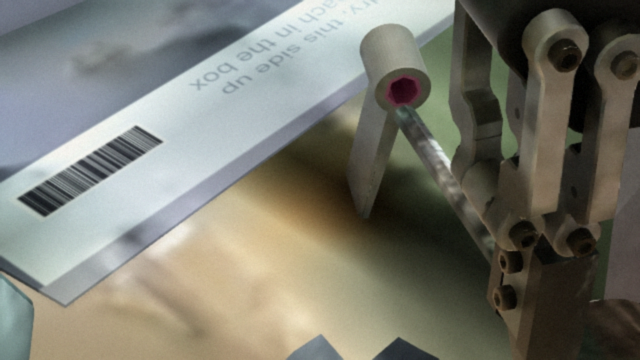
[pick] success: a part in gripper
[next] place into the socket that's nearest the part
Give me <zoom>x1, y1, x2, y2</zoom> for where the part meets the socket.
<zoom>320, 40, 480, 200</zoom>
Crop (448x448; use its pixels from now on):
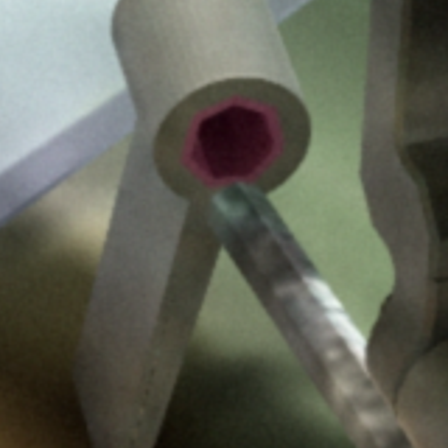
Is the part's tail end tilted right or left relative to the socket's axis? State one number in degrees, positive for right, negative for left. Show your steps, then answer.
Leading end at (235, 206)
30 mm back along its center line: (345, 392)
If it were straight, that would be at (302, 397)
The difference has a component of 42.7 px right
At about 10.45 px/mm, that's 42.7 / 10.45 = 4.1 mm
Its tail end leans asin(4.1 / 30) = 8° that way, so its leading end points left
Answer: 8
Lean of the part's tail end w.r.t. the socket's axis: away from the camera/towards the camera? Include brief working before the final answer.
Leading end at (235, 206)
30 mm back along its center line: (345, 392)
If it were straight, that would be at (302, 397)
The difference has a component of 11.8 px away from the camera
At about 7.66 px/mm, that's 11.8 / 7.66 = 1.5 mm
Its tail end leans asin(1.5 / 30) = 3° that way, so its leading end points towards the camera
Answer: Away
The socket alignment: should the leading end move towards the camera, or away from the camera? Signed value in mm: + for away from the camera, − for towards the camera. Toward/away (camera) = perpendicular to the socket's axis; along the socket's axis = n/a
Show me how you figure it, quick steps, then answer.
Leading end at (235, 206), socket at (232, 142)
Gap along the axis ≈ 5.0 mm
Pushed straight in, it lands at (224, 176)
Its miss has a component of 29.8 px away from the camera
Scale that way ≈ 7.62 px/mm
Offset = 29.8 / 7.62 = 3.9 mm
Answer: -3.9
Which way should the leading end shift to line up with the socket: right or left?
Right
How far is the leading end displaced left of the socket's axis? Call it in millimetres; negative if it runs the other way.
1.9
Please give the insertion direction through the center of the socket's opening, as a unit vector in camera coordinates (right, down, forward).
[-0.17, -0.64, 0.75]
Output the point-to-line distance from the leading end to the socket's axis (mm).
4.3
